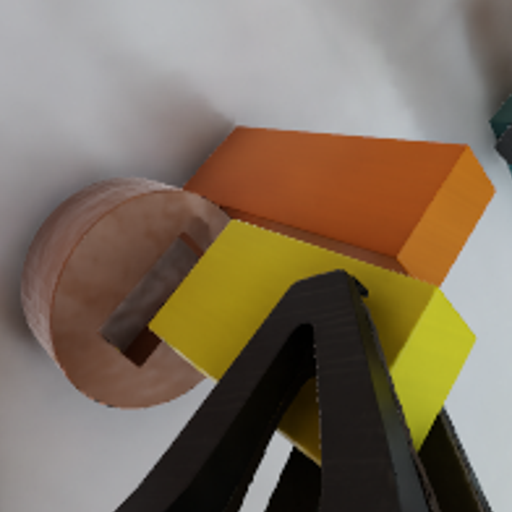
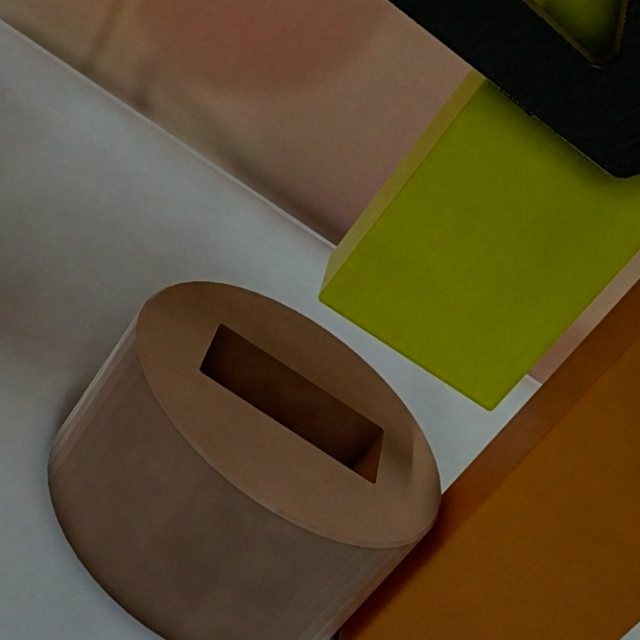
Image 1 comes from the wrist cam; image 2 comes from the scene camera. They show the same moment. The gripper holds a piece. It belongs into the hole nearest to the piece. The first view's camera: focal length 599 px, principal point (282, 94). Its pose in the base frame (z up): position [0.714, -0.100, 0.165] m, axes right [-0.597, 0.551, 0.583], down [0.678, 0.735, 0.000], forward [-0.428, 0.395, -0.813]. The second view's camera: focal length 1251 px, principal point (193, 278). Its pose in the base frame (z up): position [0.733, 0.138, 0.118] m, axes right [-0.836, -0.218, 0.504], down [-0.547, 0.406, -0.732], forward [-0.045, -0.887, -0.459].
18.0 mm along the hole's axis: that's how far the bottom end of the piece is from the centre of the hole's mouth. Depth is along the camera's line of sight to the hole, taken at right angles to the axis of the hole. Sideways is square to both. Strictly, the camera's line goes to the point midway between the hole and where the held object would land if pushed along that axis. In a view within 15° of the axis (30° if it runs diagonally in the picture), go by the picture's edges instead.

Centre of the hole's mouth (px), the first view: (162, 297)
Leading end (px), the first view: (210, 288)
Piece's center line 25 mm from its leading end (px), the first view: (275, 323)
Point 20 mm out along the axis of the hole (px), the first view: (200, 323)
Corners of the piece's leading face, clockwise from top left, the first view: (232, 217), (267, 255), (188, 362), (145, 325)
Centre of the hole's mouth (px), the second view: (295, 401)
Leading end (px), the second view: (406, 333)
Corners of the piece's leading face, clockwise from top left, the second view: (327, 257), (490, 364), (490, 414), (315, 300)
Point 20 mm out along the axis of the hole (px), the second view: (372, 303)
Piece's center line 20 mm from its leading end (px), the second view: (493, 229)
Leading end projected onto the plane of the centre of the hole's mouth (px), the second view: (336, 419)
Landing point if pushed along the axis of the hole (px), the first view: (175, 269)
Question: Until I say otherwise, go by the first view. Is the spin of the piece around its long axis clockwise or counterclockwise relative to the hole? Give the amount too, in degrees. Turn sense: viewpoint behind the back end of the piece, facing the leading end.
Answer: 1.1 deg counterclockwise
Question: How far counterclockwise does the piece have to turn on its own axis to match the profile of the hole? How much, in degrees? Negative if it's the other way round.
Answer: -1.1
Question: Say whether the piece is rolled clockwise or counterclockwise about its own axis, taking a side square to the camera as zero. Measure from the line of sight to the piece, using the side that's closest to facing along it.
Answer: Clockwise
